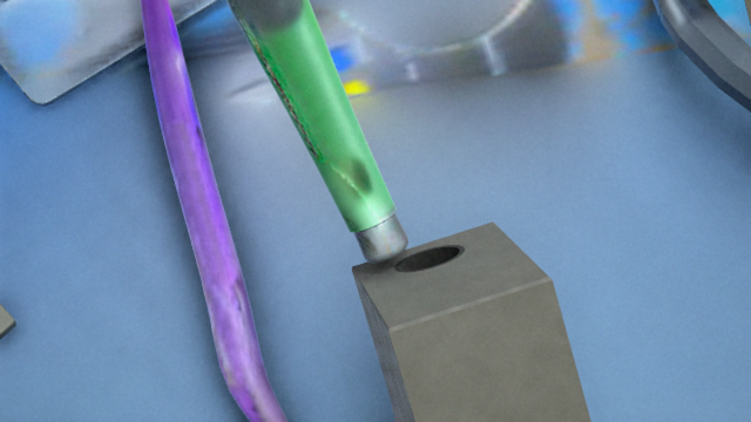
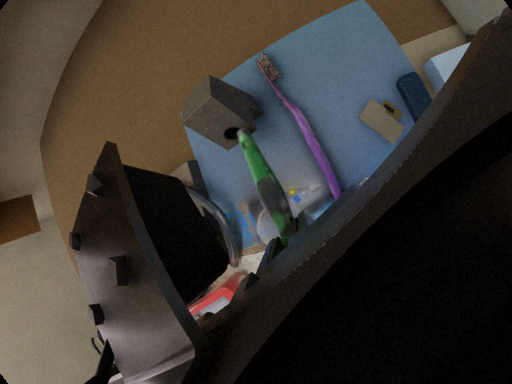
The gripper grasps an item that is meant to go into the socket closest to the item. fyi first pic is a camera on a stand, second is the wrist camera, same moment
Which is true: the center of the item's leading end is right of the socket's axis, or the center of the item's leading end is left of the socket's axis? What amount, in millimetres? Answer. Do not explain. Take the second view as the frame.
Right, 7 mm
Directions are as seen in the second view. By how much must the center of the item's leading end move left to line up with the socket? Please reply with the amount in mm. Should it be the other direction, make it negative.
7
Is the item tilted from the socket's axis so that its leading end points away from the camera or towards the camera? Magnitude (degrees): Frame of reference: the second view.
Away, 3°
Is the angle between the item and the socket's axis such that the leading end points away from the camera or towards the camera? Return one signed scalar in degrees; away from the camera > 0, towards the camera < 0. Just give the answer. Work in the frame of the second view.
3
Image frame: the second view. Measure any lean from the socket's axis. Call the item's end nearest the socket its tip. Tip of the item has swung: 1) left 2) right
1
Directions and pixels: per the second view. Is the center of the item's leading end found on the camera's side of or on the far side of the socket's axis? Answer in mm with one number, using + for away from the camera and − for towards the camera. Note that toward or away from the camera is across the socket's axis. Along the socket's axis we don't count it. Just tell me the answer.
-2
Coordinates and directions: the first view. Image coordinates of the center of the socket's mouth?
x=429, y=258
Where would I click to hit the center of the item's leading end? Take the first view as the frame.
x=389, y=255
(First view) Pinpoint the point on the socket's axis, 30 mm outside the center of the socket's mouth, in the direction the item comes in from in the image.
x=388, y=117
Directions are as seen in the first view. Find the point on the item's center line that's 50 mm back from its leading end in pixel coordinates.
x=282, y=30
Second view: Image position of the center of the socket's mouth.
x=232, y=133
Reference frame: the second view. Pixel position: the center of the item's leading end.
x=242, y=131
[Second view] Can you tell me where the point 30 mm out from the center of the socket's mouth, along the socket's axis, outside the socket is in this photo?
x=238, y=163
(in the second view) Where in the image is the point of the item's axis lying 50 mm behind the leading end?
x=266, y=181
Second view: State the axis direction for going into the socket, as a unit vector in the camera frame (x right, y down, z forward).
[-0.20, -0.85, 0.49]
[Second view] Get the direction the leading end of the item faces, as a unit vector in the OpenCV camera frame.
[-0.34, -0.78, 0.52]
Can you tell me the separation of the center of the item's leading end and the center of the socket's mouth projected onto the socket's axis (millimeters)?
3 mm
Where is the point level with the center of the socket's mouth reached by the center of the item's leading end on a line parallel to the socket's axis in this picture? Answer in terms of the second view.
x=241, y=129
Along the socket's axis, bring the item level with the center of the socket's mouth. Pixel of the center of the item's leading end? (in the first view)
x=393, y=266
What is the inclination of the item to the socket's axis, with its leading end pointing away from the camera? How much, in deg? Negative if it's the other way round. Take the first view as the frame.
-1
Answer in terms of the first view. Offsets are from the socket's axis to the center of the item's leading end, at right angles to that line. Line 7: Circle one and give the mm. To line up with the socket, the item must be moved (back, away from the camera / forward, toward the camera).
Forward, toward the camera, 2 mm
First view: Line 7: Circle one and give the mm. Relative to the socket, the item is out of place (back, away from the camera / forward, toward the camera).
Back, away from the camera, 2 mm
